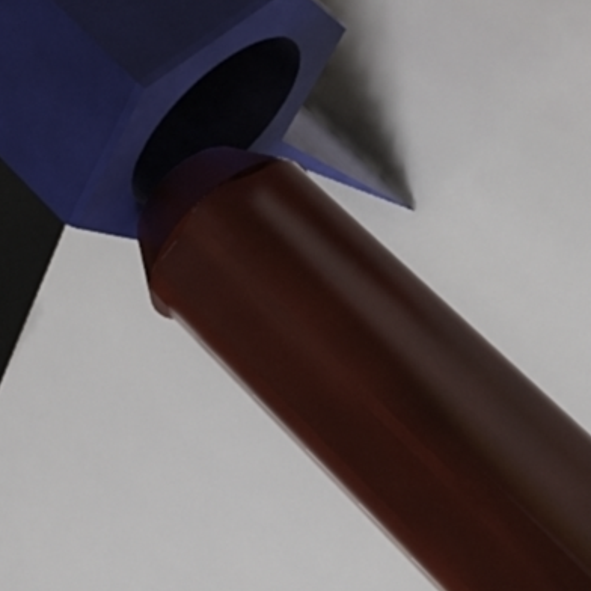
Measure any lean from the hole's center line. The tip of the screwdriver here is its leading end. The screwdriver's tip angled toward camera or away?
away
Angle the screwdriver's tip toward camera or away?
toward
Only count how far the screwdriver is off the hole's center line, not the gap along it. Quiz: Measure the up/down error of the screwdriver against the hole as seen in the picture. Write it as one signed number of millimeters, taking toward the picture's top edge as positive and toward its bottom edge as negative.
-5.5 mm
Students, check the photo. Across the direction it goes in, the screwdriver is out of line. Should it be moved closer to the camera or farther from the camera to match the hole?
Closer
